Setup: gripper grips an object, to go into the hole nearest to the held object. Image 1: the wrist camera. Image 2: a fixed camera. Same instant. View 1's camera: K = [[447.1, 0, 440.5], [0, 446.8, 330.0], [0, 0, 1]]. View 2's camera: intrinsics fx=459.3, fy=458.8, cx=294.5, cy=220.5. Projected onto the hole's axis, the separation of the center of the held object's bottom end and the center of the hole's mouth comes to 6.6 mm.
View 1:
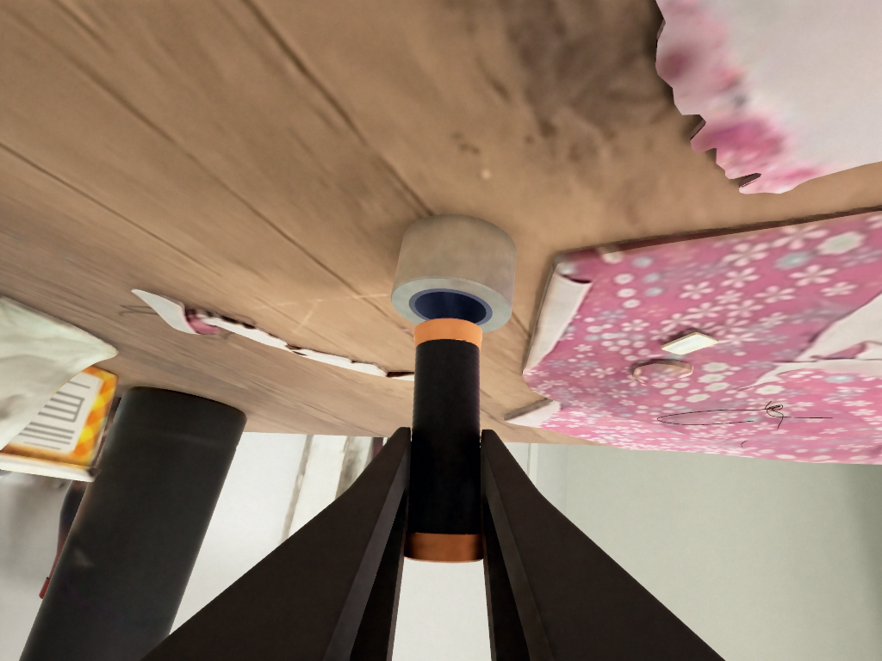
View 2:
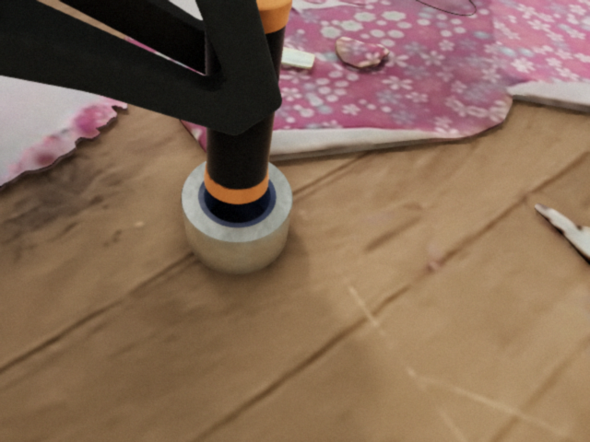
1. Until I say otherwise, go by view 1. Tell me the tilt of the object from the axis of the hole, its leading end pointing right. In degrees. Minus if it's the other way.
-7
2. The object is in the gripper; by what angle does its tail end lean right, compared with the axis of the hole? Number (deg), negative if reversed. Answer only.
7
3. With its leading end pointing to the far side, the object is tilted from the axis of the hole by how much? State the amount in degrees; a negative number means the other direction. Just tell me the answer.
-3
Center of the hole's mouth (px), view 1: [450, 309]
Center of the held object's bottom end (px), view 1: [447, 330]
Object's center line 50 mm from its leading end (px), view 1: [444, 525]
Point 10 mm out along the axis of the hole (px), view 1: [445, 341]
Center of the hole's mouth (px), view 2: [237, 195]
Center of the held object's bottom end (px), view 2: [236, 181]
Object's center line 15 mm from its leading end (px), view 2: [238, 143]
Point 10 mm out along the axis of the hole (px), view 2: [237, 174]
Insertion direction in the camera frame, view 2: [-0.10, 0.54, 0.83]
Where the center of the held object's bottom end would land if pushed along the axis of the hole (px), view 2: [236, 194]
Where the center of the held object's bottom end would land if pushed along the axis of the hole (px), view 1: [451, 309]
